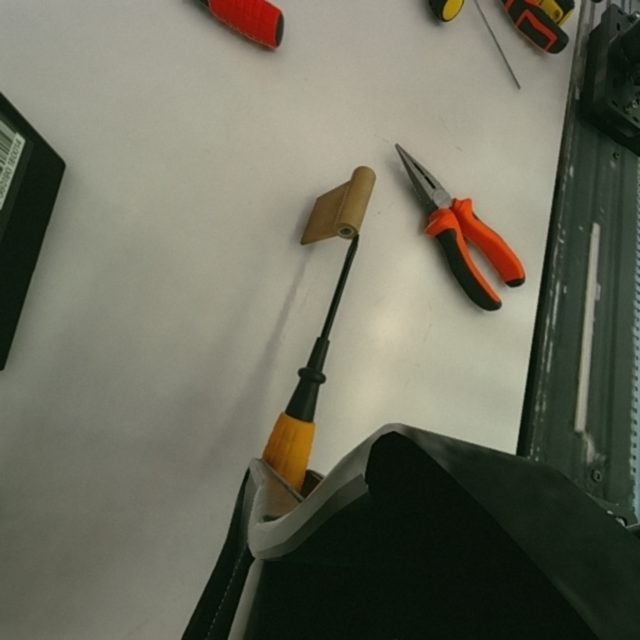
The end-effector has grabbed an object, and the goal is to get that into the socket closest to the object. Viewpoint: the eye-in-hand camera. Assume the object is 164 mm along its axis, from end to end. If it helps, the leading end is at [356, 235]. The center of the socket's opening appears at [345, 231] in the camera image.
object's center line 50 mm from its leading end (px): [332, 310]
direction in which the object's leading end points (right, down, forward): [0.31, -0.92, 0.24]
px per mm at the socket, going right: 1.6
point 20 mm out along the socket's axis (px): [336, 259]
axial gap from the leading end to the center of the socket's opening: 1.7 mm
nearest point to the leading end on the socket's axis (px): [345, 234]
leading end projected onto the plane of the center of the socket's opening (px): [357, 233]
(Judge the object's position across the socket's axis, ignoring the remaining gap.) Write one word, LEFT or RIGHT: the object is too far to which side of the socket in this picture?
RIGHT
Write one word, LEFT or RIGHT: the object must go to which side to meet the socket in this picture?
LEFT
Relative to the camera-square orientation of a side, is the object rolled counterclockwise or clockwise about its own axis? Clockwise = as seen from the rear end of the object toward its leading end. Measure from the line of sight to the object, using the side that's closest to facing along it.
clockwise
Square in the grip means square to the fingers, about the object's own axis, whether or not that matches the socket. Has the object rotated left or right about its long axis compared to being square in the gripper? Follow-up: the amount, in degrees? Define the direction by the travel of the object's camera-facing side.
Unclear from this view: probably between 19° left and 16° right. A closer look or another angle would help.
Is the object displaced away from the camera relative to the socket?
No
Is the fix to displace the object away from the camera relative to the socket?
Yes
